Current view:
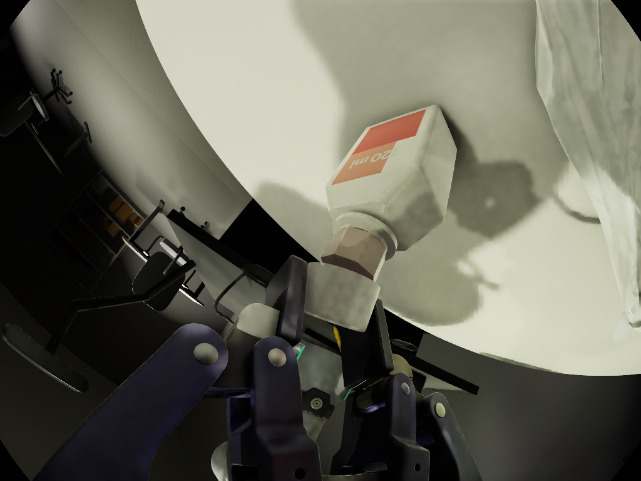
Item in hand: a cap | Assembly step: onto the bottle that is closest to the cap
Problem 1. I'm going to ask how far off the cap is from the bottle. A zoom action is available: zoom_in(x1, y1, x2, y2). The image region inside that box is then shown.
zoom_in(280, 220, 410, 350)
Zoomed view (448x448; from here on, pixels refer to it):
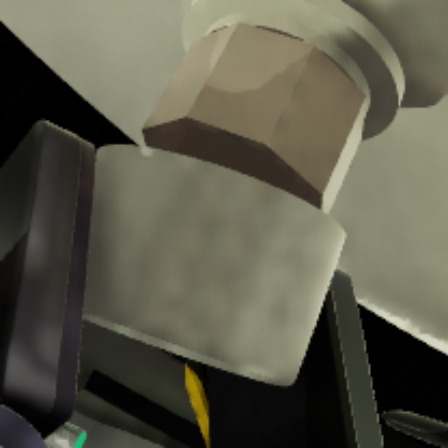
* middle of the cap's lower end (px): (219, 198)
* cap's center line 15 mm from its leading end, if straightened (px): (161, 310)
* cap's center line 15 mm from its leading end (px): (175, 321)
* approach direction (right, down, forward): [0.45, -0.75, 0.48]

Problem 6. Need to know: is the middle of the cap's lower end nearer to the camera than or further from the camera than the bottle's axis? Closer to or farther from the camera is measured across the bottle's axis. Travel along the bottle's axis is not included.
nearer

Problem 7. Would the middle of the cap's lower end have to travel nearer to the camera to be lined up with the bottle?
no
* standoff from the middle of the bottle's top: 3.9 mm
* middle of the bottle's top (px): (231, 182)
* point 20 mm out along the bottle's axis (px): (157, 326)
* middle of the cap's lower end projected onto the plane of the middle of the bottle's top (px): (233, 171)
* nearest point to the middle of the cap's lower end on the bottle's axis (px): (218, 209)

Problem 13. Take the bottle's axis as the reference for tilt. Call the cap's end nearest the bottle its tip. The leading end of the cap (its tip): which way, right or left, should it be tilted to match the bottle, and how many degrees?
Right, 7.5°

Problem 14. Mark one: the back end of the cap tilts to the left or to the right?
right

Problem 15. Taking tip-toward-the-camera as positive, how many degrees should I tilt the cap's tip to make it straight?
-12.1 degrees
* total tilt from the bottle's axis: 14.2°
